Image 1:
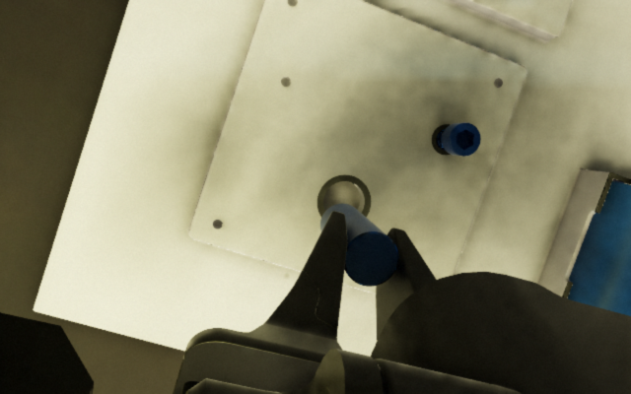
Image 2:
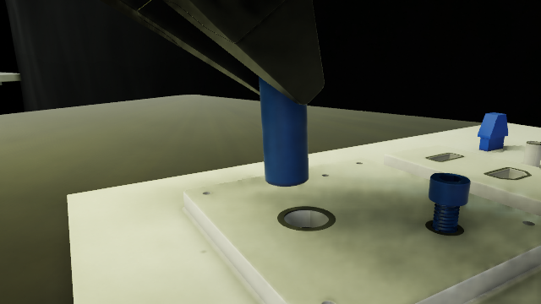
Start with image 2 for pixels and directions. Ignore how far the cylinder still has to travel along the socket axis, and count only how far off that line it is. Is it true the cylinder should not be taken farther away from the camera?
No
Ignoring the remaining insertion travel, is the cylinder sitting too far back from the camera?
No.
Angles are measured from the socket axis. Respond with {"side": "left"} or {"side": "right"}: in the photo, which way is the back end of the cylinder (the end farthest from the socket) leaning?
{"side": "left"}
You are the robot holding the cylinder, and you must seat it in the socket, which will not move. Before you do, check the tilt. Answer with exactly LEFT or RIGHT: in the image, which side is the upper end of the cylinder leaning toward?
LEFT
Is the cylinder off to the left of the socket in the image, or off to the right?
It's off to the left.
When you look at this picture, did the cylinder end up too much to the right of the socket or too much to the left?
left
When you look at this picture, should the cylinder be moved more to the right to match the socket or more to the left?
right
